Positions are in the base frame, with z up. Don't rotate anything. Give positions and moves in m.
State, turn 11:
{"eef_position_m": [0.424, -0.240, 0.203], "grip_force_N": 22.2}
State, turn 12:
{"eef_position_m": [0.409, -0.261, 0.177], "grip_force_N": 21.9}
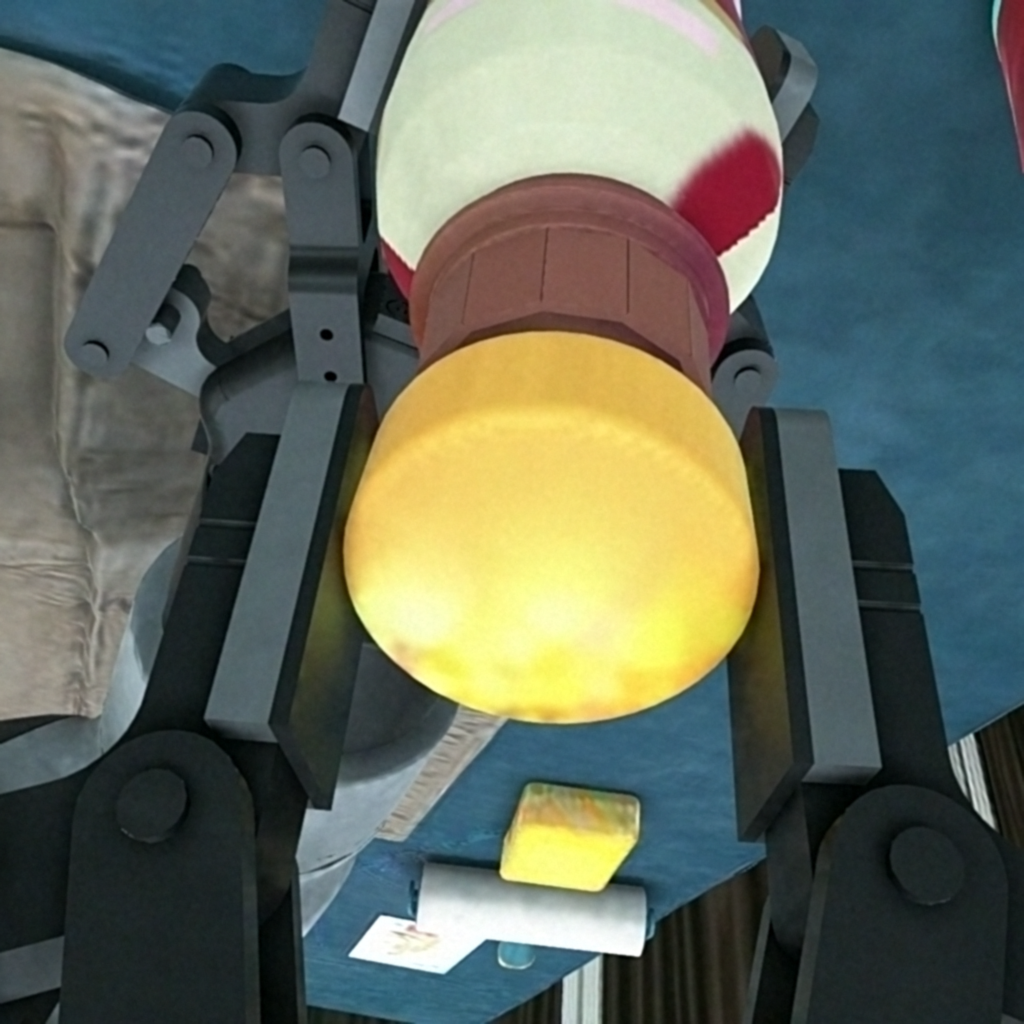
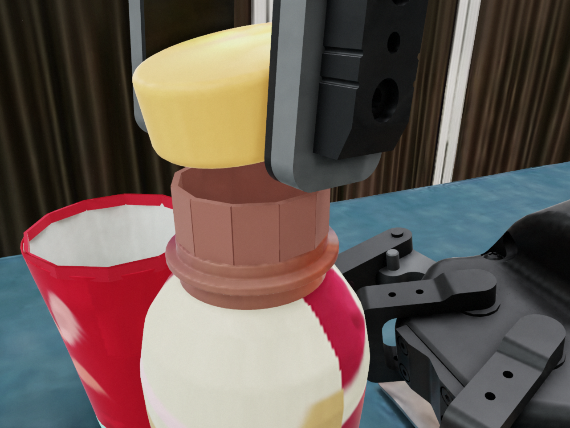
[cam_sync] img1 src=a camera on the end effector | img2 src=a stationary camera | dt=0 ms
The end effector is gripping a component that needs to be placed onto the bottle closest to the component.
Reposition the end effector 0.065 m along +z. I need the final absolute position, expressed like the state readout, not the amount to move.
[0.409, -0.261, 0.242]
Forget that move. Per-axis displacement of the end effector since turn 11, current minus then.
[-0.015, -0.021, -0.026]
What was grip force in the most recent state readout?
21.9 N
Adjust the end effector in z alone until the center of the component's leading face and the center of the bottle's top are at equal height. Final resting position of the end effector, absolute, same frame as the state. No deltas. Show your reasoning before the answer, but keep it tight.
Now at [0.409, -0.261, 0.177]
Move by [0.000, 0.000, -0.010]
x: 0.409 + 0.000 = 0.409
y: -0.261 + 0.000 = -0.261
z: 0.177 - 0.010 = 0.167
=> [0.409, -0.261, 0.167]
